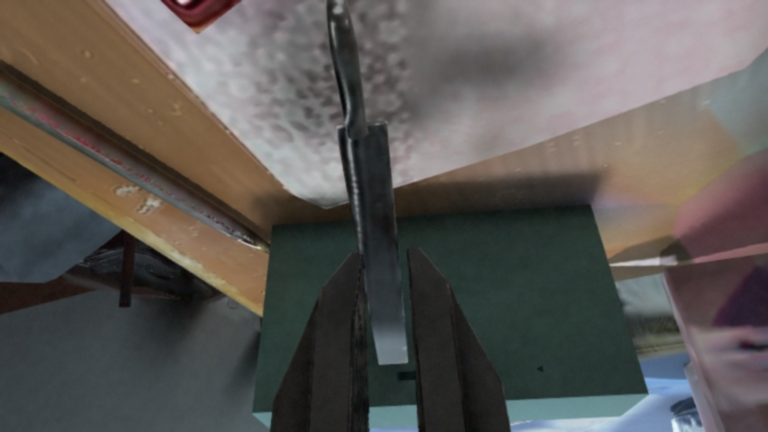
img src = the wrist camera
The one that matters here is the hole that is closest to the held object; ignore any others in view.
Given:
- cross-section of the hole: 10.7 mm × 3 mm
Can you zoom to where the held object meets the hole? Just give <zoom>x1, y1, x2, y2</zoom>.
<zoom>350, 270, 480, 400</zoom>
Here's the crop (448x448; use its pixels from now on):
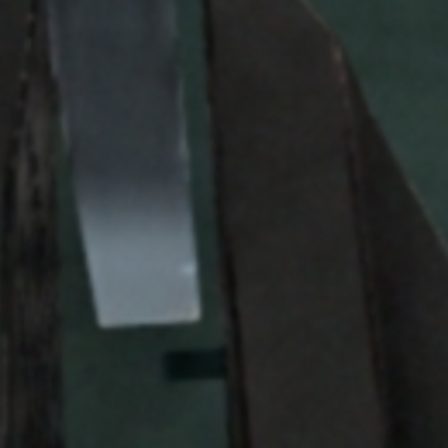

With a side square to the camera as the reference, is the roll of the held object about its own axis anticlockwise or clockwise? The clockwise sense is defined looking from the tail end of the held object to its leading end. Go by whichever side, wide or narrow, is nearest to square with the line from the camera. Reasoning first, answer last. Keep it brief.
Across its leading end, its midline runs from (98, 319) to (201, 313)
Square to the camera, that would run from (99, 323) to (200, 308)
So it's rolled about 6° clockwise
So: clockwise

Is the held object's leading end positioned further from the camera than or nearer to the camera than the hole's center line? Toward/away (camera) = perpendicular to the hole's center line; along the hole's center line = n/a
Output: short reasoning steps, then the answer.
Leading end at (149, 316), hole at (215, 363)
Gap along the axis ≈ 10.8 mm
Pushed straight in, it lands at (156, 351)
Its miss has a component of 20.5 px further from the camera
Scale that way ≈ 10.12 px/mm
Offset = 20.5 / 10.12 = 2.0 mm
So: further

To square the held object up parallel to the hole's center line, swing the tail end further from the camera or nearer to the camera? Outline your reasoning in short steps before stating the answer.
If it were straight, the held object would be seen about 18° from end-on
It's seen about 27° from end-on
Its tail end leans 27 - 18 = 9° further from the camera, so its leading end points nearer to the camera
So: nearer
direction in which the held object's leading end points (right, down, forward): [0.08, 0.67, 0.74]
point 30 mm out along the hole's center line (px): (205, 257)
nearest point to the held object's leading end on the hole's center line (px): (212, 329)
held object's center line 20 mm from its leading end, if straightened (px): (136, 240)
